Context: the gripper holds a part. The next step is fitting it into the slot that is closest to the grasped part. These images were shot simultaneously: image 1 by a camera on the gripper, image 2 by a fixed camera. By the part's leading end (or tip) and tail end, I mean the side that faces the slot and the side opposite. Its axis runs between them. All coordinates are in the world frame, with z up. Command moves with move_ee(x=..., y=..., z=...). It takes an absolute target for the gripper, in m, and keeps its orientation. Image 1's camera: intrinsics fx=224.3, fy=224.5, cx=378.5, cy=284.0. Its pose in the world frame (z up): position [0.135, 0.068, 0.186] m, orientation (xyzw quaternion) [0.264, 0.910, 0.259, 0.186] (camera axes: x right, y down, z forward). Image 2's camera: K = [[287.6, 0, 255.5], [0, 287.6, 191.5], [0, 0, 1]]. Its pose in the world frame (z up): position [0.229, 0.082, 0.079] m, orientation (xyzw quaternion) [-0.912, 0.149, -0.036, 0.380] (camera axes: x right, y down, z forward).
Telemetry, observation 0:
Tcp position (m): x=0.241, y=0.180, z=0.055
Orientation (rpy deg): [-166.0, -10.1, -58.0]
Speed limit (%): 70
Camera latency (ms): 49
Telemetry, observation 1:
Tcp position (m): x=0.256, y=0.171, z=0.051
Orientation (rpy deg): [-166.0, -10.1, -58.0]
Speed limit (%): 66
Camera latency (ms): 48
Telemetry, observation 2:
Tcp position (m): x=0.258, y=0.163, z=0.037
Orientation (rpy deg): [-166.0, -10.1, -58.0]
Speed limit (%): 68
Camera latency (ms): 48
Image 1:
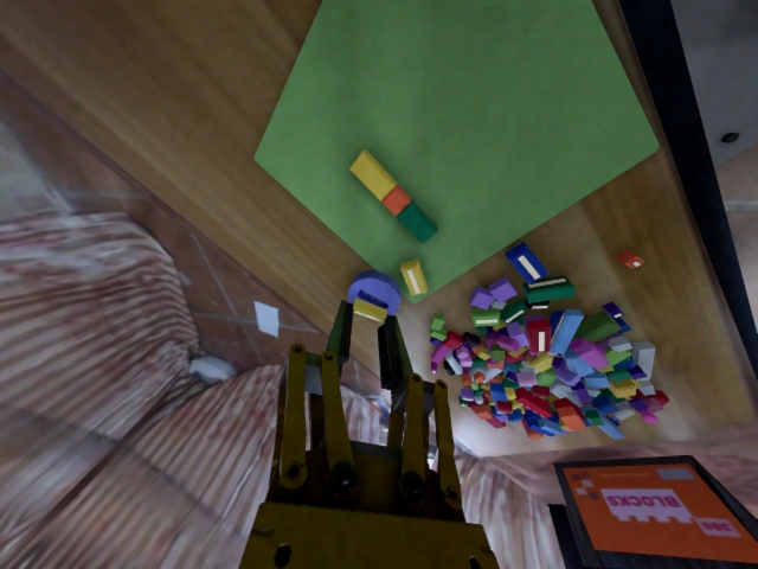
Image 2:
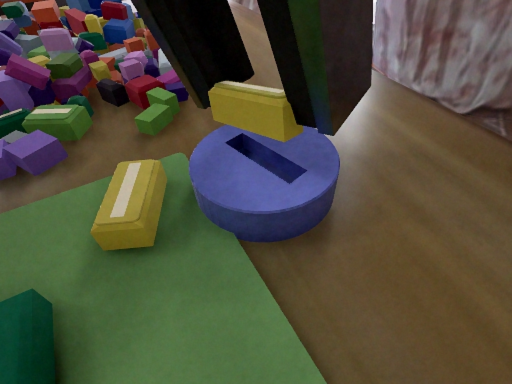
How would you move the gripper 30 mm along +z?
move_ee(x=0.258, y=0.163, z=0.067)
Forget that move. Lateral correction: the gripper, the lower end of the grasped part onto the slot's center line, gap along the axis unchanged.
move_ee(x=0.262, y=0.167, z=0.037)
